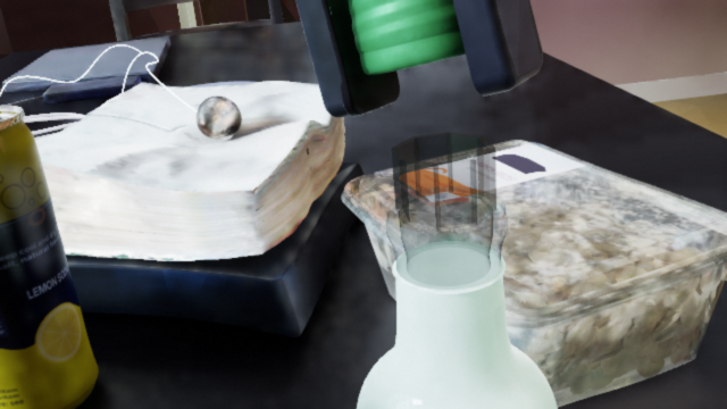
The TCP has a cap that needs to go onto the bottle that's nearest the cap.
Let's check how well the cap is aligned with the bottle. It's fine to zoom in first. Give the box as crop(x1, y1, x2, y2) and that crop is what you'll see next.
crop(310, 0, 600, 290)
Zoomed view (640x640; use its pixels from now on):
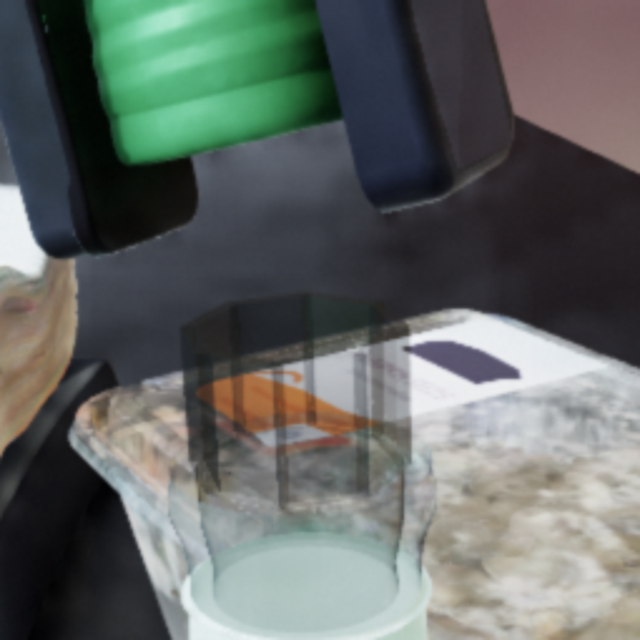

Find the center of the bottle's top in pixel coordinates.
(292, 326)

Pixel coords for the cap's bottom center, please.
(259, 136)

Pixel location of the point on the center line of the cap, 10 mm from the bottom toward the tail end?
(236, 23)

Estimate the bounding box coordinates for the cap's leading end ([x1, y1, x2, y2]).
[119, 103, 402, 169]

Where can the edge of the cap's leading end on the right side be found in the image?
(403, 103)

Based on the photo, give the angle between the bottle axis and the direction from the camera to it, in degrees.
71.8 degrees

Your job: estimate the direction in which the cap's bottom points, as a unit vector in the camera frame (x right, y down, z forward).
[0.22, 0.95, 0.21]

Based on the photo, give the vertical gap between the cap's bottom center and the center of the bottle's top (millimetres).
17 mm

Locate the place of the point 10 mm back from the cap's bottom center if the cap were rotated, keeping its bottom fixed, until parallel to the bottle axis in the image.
(253, 21)

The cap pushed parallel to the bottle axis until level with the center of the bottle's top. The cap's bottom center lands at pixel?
(269, 321)

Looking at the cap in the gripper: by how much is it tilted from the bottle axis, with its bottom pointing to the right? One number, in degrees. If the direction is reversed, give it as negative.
8.7

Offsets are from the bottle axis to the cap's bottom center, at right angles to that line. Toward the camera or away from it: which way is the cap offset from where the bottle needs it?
Away

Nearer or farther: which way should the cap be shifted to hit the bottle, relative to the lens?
Nearer

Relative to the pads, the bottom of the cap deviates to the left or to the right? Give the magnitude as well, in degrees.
left, 1.6 degrees

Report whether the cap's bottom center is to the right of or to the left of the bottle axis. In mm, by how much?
left, 2 mm

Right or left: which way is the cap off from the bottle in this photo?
It's off to the left.

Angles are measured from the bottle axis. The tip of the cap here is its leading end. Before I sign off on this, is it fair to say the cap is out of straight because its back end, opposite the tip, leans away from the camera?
Yes

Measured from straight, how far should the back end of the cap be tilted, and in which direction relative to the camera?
9.3°, toward the camera
